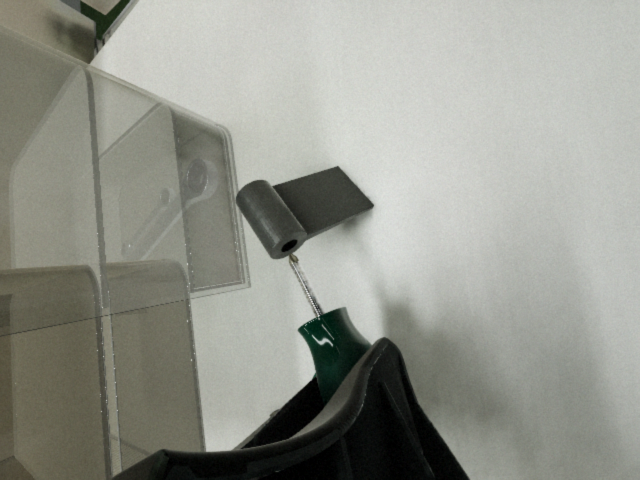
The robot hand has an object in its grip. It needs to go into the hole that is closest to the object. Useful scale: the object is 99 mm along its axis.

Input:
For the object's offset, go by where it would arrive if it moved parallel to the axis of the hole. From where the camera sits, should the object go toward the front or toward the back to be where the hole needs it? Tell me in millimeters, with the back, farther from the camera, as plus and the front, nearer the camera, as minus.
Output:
-6.0 mm
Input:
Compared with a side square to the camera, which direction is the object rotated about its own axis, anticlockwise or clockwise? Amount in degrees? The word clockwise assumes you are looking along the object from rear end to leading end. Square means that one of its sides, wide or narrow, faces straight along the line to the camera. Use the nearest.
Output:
Hard to tell from this view: probably between 32° clockwise and 12° anticlockwise. A closer look or another angle would help.
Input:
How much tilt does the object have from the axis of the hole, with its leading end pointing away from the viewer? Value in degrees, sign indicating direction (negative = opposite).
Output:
-2
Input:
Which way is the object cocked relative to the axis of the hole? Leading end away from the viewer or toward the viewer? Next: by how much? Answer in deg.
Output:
2° toward
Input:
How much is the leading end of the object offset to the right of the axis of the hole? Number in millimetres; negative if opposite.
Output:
-2.3
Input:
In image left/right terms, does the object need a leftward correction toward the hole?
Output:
No
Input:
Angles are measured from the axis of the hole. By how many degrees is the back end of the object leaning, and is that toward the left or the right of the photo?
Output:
8°, toward the left.
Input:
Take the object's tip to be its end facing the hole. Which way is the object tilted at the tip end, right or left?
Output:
Right
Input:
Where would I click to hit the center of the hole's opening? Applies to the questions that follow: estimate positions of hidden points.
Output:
(289, 245)
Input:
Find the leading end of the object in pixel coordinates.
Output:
(290, 254)
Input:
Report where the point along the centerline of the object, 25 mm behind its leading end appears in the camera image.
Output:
(308, 292)
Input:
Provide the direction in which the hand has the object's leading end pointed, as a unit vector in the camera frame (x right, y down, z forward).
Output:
[-0.45, -0.82, 0.34]
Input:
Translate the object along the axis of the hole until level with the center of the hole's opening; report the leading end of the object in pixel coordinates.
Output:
(288, 251)
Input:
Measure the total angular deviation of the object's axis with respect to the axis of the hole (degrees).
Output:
8
